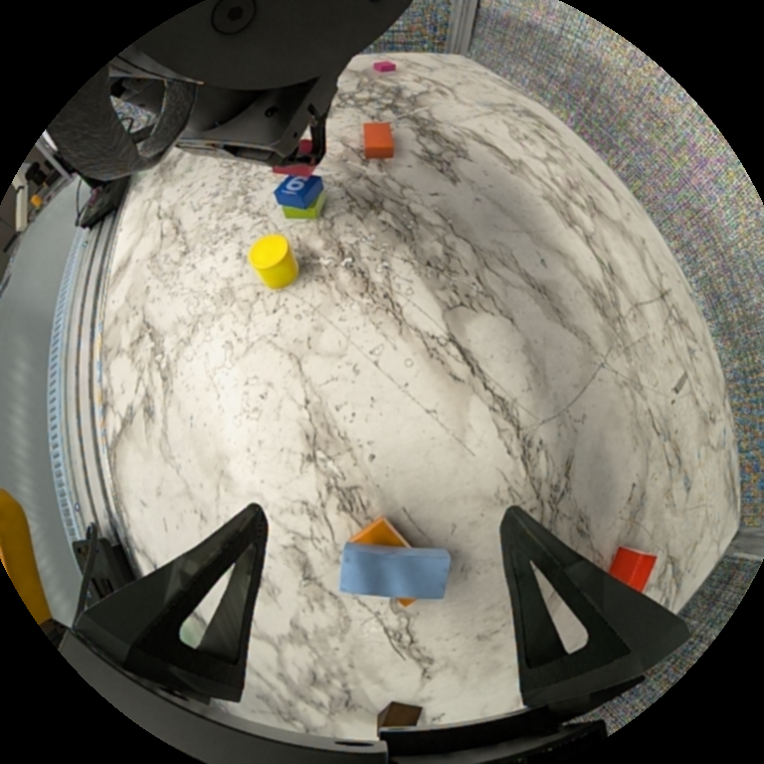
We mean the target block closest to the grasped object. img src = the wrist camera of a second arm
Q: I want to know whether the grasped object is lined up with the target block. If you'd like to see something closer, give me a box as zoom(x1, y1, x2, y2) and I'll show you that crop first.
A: zoom(260, 120, 380, 240)
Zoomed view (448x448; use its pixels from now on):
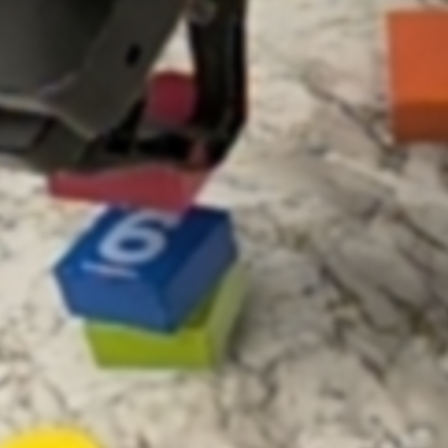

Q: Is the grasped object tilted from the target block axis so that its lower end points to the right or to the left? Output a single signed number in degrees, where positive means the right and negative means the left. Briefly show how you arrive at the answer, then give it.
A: Lower end at x=146, y=163
10 mm back along its center line: x=140, y=127
If it were straight, that would be at x=137, y=126
The difference has a component of 2.4 px to the right
At about 5.13 px/mm, that's 2.4 / 5.13 = 0.5 mm
Its top leans asin(0.5 / 10) = 3° that way, so its lower end points to the left
=> -3

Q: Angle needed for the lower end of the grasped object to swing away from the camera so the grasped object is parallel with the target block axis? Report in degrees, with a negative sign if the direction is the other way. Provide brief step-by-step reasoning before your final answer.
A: If it were straight, the grasped object would be seen about 57° from end-on
It's seen about 52° from end-on
Its top leans 57 - 52 = 5° nearer to the camera, so its lower end points further from the camera
=> -5

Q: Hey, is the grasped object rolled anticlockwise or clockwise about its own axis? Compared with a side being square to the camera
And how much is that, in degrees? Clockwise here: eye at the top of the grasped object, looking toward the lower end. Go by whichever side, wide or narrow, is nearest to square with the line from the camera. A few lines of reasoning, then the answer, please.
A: Across its lower end, its midline runs from x=82, y=157 to x=214, y=172
Square to the camera, that would run from x=73, y=181 to x=220, y=148
So it's rolled about 32° clockwise
=> clockwise, 32°

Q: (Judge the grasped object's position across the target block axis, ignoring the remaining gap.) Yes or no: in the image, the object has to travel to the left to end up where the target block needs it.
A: Yes

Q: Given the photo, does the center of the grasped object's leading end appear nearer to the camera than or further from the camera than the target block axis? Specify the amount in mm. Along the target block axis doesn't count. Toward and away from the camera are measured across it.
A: nearer, 1.9 mm

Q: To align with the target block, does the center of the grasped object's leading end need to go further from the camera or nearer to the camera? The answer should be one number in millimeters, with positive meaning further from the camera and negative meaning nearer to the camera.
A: 1.9
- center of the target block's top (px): x=139, y=236
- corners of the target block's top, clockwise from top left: x=121, y=189, x=233, y=207, x=160, y=290, x=47, y=269
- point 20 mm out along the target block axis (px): x=120, y=167
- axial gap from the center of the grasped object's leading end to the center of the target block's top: 20.2 mm
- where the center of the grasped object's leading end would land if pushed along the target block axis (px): x=165, y=234
